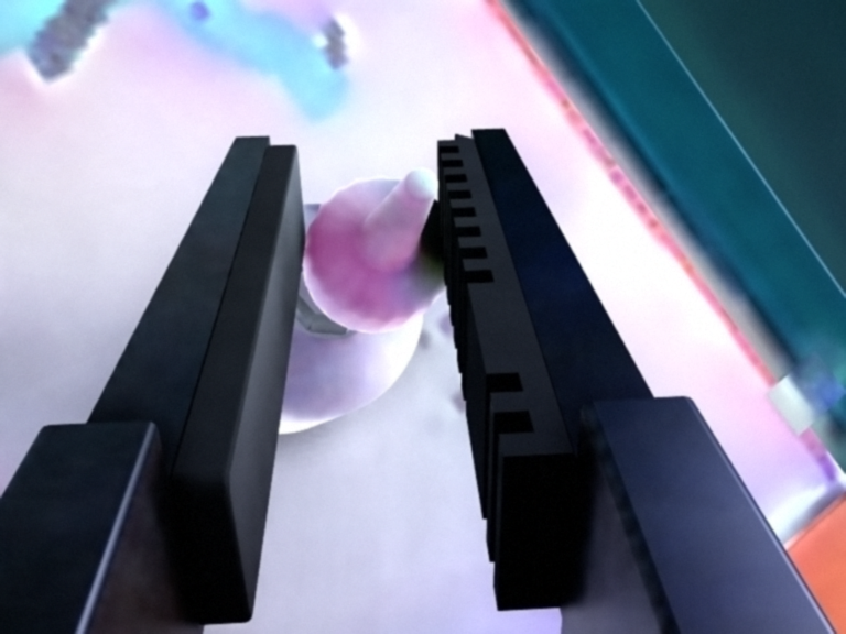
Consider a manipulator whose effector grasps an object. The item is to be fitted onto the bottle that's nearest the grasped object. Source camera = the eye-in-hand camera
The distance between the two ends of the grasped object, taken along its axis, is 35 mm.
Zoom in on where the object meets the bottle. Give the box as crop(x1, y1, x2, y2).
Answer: crop(160, 100, 540, 480)
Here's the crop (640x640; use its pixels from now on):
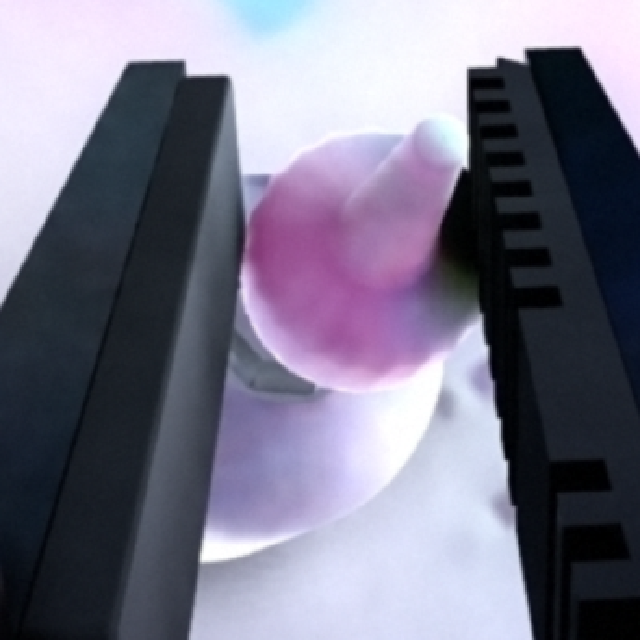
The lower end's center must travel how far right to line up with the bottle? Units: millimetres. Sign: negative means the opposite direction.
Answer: -4
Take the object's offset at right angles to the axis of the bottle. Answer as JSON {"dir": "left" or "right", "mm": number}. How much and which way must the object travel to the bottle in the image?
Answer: {"dir": "left", "mm": 4}
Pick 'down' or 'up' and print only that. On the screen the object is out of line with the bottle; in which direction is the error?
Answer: down
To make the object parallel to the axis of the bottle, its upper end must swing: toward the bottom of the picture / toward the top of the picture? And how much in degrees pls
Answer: up, 3 degrees
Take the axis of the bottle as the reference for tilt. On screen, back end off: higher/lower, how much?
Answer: Lower, 3°
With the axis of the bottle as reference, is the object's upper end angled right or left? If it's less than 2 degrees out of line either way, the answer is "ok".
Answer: ok
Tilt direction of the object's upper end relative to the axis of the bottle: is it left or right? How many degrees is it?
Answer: left, 1 degree
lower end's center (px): x=356, y=277
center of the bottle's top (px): x=290, y=305
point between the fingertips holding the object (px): x=360, y=152
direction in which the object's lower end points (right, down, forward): [-0.16, 0.13, 0.98]
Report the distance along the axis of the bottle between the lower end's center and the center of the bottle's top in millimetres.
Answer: Can't tell exactly when looking along the axis: probably 7 to 20 mm. A look from the side would help.
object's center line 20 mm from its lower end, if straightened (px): x=397, y=191
